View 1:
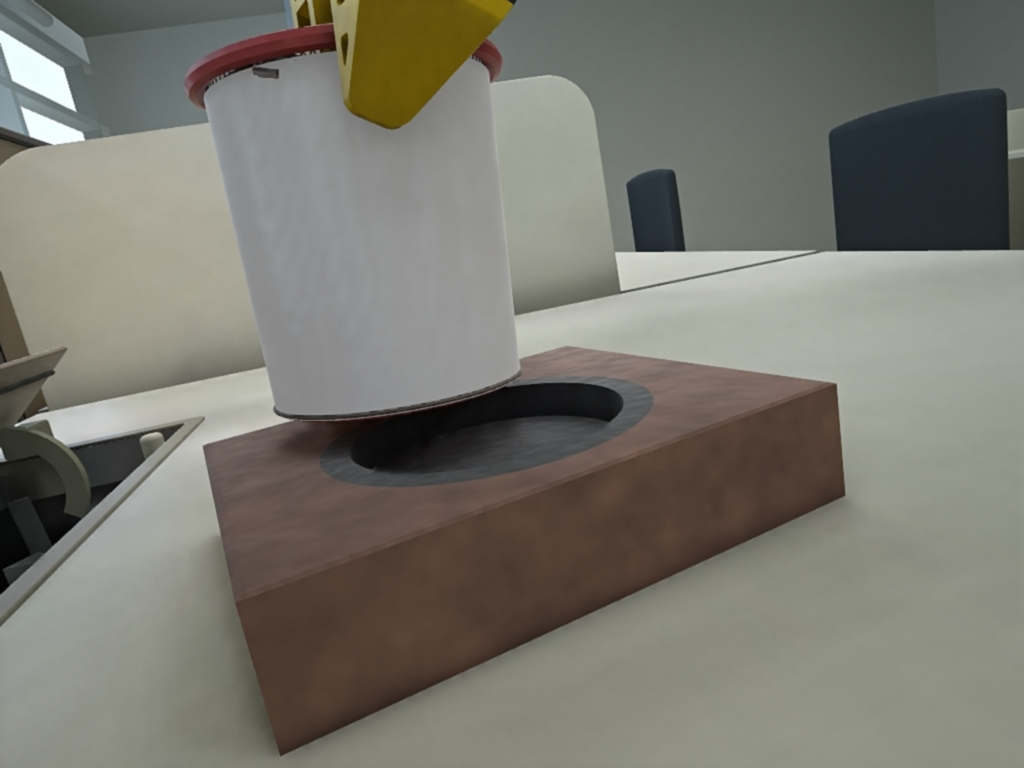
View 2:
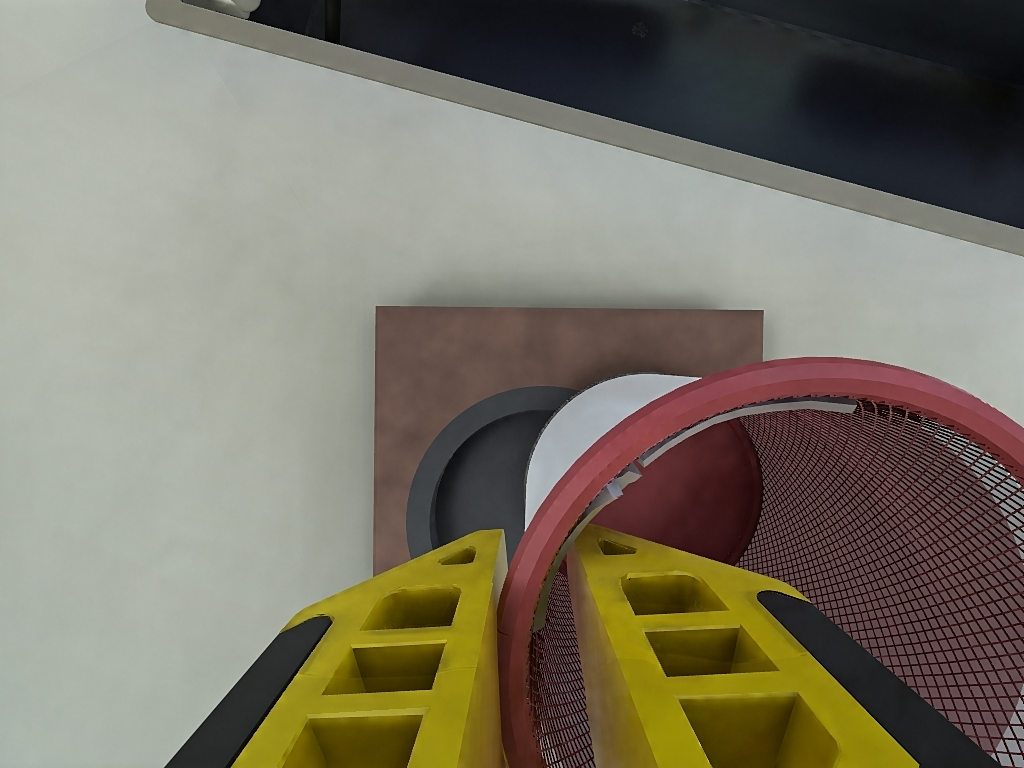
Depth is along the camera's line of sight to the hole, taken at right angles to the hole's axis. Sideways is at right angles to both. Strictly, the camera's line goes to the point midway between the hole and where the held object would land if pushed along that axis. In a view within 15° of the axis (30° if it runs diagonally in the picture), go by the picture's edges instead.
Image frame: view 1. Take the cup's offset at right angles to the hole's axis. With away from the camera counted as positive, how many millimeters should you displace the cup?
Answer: -27 mm
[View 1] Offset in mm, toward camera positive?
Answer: -27 mm
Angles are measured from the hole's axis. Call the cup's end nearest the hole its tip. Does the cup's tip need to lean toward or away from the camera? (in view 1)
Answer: It needs to lean away from the camera.
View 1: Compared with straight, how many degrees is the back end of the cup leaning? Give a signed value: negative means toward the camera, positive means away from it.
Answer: +2°
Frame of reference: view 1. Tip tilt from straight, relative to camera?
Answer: 2° toward the camera.
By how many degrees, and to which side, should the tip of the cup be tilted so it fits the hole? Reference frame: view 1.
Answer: 3° to the right
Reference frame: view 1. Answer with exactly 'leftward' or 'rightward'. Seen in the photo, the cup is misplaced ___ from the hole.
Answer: leftward
